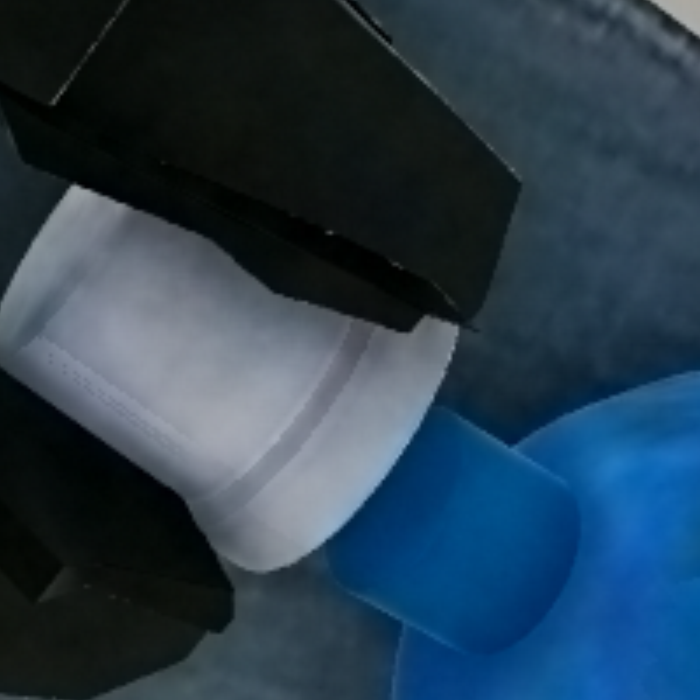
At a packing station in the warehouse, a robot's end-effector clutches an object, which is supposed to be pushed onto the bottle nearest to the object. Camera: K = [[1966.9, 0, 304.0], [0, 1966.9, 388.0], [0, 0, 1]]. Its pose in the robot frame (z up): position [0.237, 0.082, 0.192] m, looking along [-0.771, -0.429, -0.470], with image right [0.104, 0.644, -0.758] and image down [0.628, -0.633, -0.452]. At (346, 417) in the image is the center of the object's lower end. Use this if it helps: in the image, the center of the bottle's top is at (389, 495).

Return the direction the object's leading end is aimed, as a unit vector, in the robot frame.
[0.16, 0.03, -0.99]

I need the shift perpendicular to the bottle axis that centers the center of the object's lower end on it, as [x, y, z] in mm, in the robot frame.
[-2.6, -5.3, 0.0]

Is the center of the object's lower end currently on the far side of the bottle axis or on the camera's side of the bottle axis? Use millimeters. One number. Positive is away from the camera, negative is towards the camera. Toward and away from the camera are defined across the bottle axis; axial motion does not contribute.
-5

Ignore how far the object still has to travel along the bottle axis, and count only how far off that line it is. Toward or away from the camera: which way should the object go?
Away from the camera

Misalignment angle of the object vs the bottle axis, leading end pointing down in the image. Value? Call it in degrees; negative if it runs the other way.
3

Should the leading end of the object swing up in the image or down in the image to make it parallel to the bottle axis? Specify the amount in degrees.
Up, 3°

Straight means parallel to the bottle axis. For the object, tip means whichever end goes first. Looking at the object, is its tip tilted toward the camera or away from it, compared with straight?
toward

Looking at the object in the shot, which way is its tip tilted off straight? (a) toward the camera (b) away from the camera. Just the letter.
a

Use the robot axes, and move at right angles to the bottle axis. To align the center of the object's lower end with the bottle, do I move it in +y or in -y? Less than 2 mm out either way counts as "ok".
-y

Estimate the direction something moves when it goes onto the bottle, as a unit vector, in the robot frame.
[0.00, 0.00, -1.00]
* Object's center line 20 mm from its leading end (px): (112, 260)
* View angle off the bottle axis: 58°
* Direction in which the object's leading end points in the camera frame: [0.79, 0.53, 0.32]
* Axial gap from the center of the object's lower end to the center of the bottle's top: 9 mm
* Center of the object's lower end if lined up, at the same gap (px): (294, 440)
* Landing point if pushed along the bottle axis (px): (443, 474)
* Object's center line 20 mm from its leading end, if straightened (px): (117, 280)
